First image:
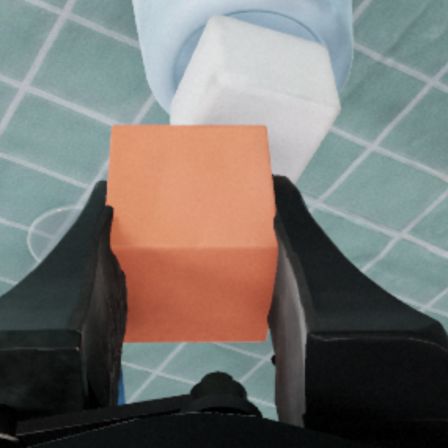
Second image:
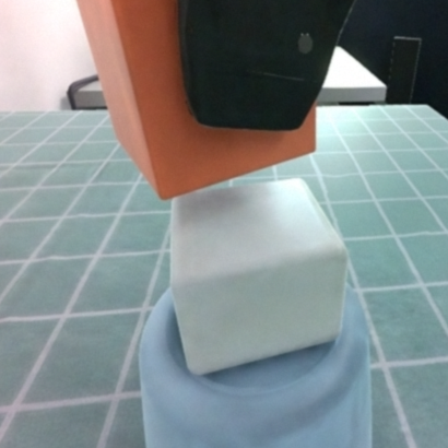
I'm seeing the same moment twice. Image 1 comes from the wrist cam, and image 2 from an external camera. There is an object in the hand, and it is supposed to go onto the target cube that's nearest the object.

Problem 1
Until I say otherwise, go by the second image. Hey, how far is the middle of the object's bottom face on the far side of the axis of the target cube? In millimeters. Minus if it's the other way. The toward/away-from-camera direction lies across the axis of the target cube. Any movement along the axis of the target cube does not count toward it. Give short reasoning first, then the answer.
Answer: The second image: leading end at (213, 146), target cube at (251, 217)
The first image: leading end at (188, 176), target cube at (254, 143)
Let g be the gap along the axis, d the offset away from the second image's camera, and s the offset to the right in the second image
s ≈ -7.1 mm
In the second image it looks 17.2 mm out along the axis: 0.82 g + 0.57 d + 0.03 s = 17.2
In the first image it looks 6.1 mm out along the axis: 0.69 g - 0.39 d - 0.61 s = 6.1
Solving: g = 10.9 mm, d = 14.8 mm
So: +14.8
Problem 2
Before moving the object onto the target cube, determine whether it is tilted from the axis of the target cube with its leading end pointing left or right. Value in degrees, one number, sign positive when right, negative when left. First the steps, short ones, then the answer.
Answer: Leading end at (213, 146)
10 mm back along its center line: (207, 105)
If it were straight, that would be at (208, 105)
The difference has a component of 1.5 px left
At about 4.65 px/mm, that's 1.5 / 4.65 = 0.3 mm
Its tail end leans asin(0.3 / 10) = 2° that way, so its leading end points right
So: +2
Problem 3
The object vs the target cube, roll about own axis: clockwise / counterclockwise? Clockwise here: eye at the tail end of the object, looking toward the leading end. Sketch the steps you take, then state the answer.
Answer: Across its leading end, its midline runs from (135, 167) to (276, 129)
Matched to the target cube, that would run from (133, 156) to (285, 137)
So it's rolled about 19° counterclockwise
So: Counterclockwise
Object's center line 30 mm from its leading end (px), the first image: (190, 279)
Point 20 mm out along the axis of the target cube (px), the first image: (260, 202)
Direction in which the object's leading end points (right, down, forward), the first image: [-0.01, -0.71, 0.71]
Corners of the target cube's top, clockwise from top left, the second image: (172, 190), (303, 174), (351, 250), (170, 284)
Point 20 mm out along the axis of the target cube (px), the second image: (246, 131)
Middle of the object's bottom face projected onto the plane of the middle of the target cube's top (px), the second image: (217, 186)
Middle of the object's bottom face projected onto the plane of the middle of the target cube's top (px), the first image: (187, 145)
